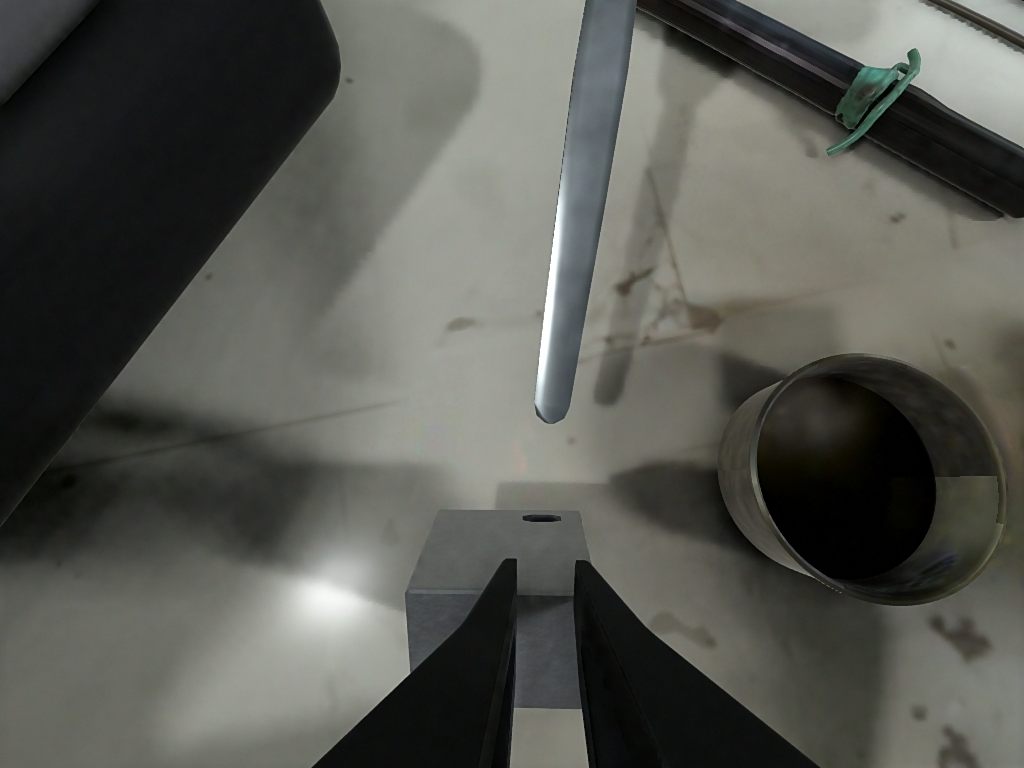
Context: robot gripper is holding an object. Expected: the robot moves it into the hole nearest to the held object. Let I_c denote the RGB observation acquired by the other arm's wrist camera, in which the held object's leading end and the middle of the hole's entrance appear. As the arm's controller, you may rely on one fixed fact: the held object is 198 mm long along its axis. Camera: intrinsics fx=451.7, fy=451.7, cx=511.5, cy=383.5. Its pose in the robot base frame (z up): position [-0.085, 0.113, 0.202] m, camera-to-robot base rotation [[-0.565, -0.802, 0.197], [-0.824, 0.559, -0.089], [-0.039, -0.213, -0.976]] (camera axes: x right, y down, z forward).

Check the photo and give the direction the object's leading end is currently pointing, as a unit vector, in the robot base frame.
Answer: [-0.69, 0.64, -0.33]

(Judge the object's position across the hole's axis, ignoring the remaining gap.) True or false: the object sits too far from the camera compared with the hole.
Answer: True

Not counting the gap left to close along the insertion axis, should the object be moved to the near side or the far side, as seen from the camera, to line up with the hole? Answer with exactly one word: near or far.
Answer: near

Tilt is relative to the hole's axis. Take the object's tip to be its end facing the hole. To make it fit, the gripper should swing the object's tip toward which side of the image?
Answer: Right

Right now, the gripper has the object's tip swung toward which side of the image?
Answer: Left

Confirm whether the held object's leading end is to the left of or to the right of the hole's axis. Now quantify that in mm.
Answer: right, 2.2 mm

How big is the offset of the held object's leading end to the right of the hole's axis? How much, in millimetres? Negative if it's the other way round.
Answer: 2.2

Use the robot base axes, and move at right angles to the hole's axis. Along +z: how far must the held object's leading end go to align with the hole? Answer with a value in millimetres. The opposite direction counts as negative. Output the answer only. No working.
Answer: 1.2

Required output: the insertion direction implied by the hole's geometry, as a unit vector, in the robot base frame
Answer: [-0.75, 0.52, -0.42]

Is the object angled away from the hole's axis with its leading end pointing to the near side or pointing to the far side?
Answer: near side
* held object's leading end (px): (549, 422)
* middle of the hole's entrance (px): (541, 518)
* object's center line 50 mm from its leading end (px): (572, 261)
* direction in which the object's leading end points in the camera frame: [-0.13, 0.98, 0.13]
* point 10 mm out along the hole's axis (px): (541, 490)
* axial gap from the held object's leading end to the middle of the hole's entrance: 32.6 mm
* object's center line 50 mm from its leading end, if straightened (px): (550, 258)
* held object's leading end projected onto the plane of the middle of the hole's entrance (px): (548, 516)
